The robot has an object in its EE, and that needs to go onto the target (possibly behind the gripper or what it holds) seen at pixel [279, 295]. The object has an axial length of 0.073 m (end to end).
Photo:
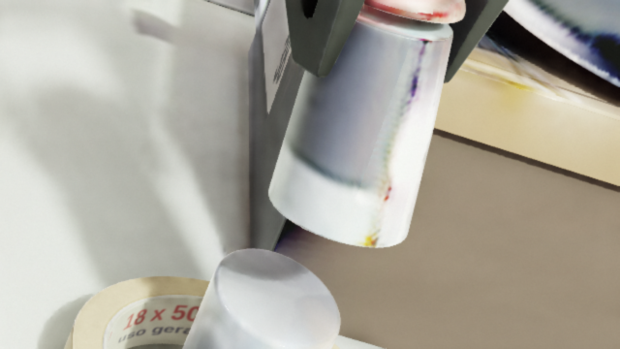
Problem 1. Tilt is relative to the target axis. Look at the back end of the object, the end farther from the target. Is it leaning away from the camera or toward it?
Away
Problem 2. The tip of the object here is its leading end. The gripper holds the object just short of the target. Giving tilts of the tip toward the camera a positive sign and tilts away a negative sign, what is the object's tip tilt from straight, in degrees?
+9°
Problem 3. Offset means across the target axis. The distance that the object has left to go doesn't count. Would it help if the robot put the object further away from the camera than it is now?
Yes
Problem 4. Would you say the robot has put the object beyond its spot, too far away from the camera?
No
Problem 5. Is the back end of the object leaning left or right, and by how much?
Left, 9°
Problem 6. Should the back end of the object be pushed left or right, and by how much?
Right, 9°
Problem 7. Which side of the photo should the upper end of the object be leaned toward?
The right.
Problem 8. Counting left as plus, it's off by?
-5.4 mm
